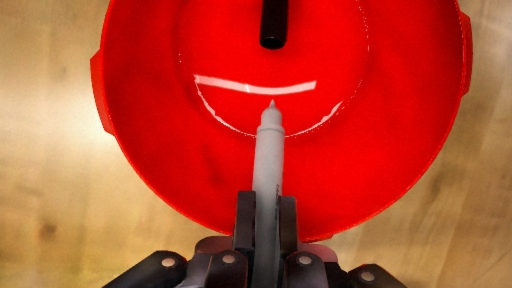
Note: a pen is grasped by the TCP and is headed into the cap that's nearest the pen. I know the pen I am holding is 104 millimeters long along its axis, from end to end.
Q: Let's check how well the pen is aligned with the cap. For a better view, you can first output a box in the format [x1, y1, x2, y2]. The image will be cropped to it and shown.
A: [160, 0, 380, 220]
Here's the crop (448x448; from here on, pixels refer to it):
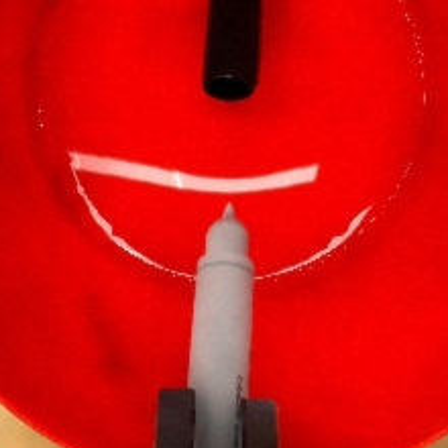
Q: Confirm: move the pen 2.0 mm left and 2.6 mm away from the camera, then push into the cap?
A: No. Tilt the pen's tail end 11 deg away from the camera, pivoting on its leading end. Then make that move, and slide it straight in.
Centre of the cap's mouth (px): (228, 89)
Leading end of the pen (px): (229, 203)
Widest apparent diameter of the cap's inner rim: 46 px
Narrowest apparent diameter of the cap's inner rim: 22 px
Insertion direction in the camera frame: [0.07, -0.95, 0.30]
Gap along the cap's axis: 28.0 mm
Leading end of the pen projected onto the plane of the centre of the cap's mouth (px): (237, 84)
